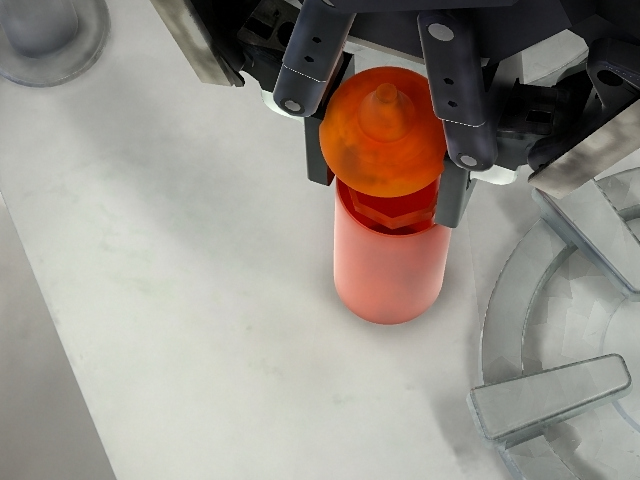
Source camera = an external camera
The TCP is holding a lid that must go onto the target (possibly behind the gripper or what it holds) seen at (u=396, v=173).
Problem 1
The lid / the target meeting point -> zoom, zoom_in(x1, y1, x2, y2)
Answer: zoom_in(240, 20, 490, 270)
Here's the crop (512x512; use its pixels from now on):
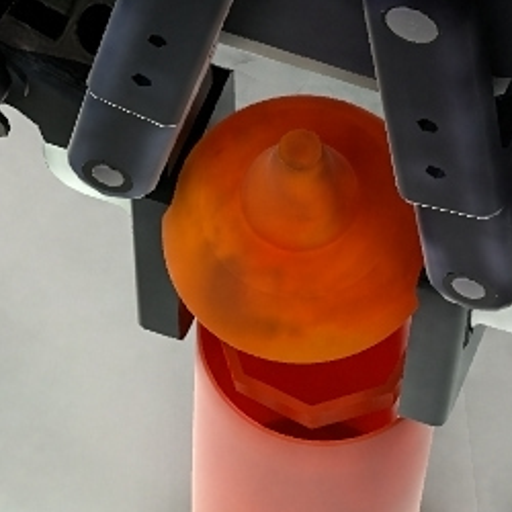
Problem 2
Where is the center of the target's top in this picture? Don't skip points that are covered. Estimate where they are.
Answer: (321, 313)
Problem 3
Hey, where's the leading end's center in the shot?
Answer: (303, 231)
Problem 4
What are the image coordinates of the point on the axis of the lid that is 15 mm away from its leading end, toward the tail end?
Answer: (296, 188)
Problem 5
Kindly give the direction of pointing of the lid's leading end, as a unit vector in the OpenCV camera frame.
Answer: [0.09, 0.29, 0.95]
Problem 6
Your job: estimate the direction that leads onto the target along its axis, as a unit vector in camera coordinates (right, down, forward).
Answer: [0.07, 0.36, 0.93]
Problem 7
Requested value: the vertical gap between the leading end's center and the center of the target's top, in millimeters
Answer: 32.8
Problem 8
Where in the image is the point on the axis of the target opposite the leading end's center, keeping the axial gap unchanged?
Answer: (313, 210)
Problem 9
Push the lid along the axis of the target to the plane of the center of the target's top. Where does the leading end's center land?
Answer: (311, 333)
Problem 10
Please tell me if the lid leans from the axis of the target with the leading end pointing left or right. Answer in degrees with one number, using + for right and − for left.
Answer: 1
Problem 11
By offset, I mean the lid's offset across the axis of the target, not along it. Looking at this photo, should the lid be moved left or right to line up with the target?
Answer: It should be moved right.
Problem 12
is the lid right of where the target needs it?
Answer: no
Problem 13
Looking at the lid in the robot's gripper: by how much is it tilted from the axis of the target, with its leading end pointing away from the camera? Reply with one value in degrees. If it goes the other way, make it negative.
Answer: 4
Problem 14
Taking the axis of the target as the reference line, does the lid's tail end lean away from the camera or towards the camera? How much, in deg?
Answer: 4 deg towards
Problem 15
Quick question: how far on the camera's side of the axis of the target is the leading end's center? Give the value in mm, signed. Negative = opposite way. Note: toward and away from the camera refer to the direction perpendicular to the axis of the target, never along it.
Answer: 2.8
